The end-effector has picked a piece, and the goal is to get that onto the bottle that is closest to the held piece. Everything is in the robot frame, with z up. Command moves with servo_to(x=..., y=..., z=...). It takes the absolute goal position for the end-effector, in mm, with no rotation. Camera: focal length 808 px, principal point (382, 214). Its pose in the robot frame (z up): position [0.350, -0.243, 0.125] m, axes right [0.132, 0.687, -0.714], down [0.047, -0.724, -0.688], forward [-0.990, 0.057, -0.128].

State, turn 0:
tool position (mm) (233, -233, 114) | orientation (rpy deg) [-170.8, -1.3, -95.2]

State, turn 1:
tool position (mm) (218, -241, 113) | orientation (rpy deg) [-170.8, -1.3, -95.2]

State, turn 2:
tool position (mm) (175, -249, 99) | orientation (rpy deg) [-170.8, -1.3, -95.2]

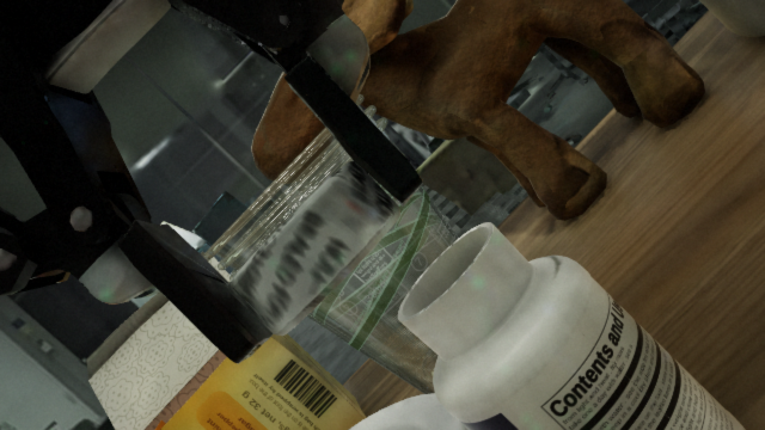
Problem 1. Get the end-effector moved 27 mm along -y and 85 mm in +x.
servo_to(x=260, y=-276, z=99)
